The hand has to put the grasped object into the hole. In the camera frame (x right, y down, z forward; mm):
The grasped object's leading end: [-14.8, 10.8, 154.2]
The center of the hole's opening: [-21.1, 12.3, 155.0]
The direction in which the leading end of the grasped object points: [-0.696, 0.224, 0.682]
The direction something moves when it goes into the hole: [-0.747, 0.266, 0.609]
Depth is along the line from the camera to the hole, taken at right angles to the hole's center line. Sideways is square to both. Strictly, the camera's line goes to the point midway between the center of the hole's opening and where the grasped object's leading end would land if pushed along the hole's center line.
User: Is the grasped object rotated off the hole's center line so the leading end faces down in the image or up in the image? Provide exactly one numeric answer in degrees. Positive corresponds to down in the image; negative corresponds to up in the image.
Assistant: -2
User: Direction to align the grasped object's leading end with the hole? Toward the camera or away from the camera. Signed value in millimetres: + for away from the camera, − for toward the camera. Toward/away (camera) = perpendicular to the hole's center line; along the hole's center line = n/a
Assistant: -3
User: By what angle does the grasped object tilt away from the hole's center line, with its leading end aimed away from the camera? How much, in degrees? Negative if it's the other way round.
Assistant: 5
